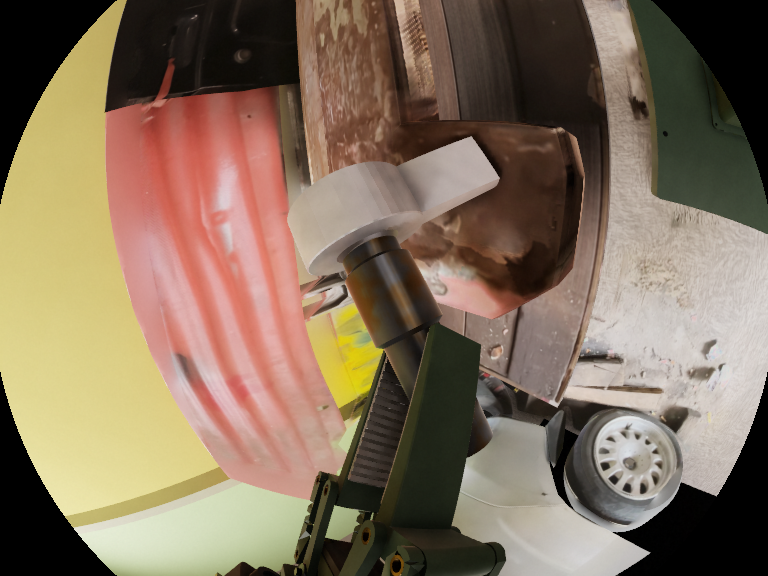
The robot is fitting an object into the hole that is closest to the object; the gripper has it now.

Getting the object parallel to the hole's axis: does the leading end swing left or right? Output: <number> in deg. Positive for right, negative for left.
1

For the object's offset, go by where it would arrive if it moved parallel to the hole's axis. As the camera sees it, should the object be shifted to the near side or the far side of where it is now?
the far side

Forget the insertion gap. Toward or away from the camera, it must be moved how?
Away from the camera

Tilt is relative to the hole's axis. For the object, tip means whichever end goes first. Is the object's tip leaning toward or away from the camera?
It's leaning away from the camera.

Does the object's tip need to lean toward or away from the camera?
It needs to lean toward the camera.

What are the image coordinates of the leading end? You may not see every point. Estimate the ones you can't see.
(368, 249)

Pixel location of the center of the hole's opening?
(367, 246)

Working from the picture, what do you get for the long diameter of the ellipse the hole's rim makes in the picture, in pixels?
68 px

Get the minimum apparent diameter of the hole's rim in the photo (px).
17 px

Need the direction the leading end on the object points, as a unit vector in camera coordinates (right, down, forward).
[-0.44, -0.88, 0.21]

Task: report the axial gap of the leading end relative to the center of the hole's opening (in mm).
3 mm

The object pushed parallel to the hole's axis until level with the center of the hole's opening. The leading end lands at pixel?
(365, 244)
